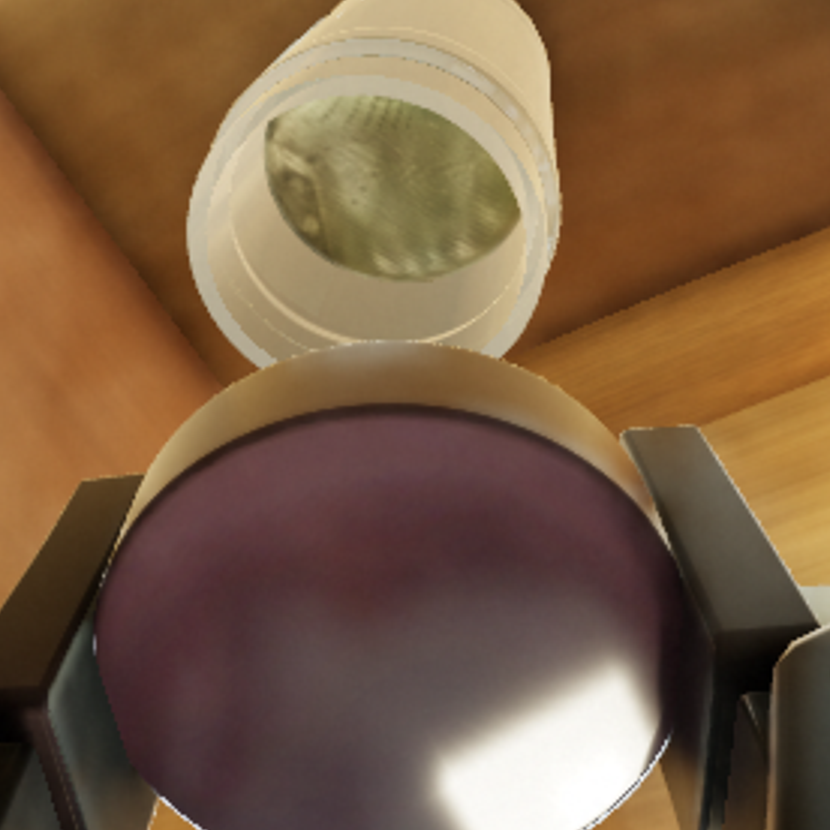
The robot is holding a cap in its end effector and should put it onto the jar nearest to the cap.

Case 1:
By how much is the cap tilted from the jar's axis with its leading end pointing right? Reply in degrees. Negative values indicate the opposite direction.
-4

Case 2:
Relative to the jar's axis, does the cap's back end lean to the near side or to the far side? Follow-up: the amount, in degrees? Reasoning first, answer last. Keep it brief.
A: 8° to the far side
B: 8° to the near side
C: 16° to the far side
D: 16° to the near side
Leading end at [393, 597]
10 mm back along its center line: [392, 674]
If it were straight, that would be at [378, 686]
The difference has a component of 13.0 px to the near side
At about 9.57 px/mm, that's 13.0 / 9.57 = 1.4 mm
Its back end leans asin(1.4 / 10) = 8° that way, so its leading end points to the far side
Answer: B

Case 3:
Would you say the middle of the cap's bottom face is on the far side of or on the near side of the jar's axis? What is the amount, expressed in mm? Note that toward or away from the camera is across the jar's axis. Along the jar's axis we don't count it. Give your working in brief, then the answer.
Leading end at [393, 597], jar at [363, 251]
Gap along the axis ≈ 40.0 mm
Pushed straight on, it lands at [430, 363]
Its miss has a component of 94.4 px to the far side
Scale that way ≈ 8.24 px/mm
Offset = 94.4 / 8.24 = 11.5 mm
Answer: Far side, 11.5 mm

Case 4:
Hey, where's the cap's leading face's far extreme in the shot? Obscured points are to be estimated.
[343, 789]

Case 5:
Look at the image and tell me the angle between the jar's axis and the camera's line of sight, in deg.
23°

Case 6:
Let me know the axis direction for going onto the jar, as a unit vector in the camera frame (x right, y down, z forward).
[0.11, -0.67, 0.73]

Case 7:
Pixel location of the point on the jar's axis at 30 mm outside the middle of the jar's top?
[316, 388]

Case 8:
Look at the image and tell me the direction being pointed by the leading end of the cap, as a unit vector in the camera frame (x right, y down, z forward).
[0.02, -0.58, 0.81]
